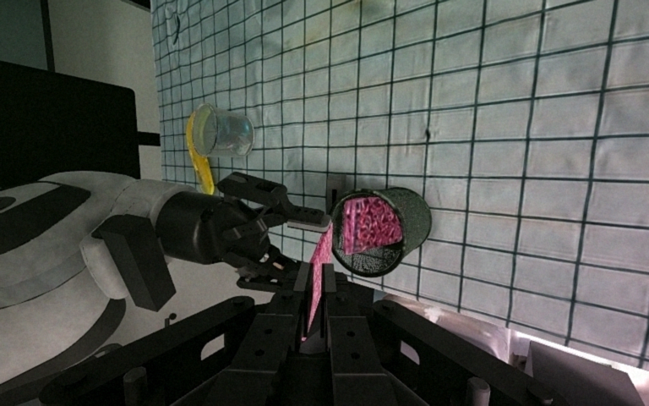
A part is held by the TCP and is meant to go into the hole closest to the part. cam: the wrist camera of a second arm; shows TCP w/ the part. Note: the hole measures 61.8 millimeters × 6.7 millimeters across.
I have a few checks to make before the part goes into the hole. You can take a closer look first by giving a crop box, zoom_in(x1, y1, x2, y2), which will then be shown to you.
zoom_in(250, 170, 410, 330)
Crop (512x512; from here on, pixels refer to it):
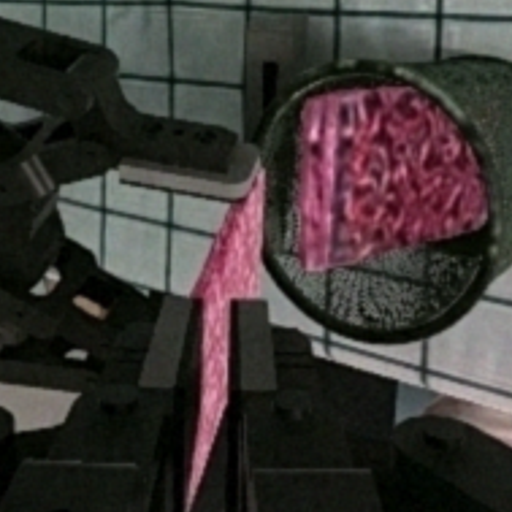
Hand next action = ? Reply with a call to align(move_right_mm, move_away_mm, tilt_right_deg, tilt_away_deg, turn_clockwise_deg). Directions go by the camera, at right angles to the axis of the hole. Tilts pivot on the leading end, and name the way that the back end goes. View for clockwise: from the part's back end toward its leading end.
align(2.6, -11.9, 11, -15, -3)
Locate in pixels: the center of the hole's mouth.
x=268, y=136
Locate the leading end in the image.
x=255, y=237
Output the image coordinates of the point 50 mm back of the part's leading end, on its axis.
x=211, y=348
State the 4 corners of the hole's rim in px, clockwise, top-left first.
x=261, y=60, x=278, y=61, x=274, y=208, x=258, y=207
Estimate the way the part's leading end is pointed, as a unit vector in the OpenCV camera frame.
[0.25, -0.47, 0.84]
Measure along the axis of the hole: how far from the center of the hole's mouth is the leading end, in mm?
Hard to tell at this size: probably 47 to 83 mm. A closer look would settle it.
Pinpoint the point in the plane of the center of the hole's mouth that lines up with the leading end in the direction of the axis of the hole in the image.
x=260, y=163
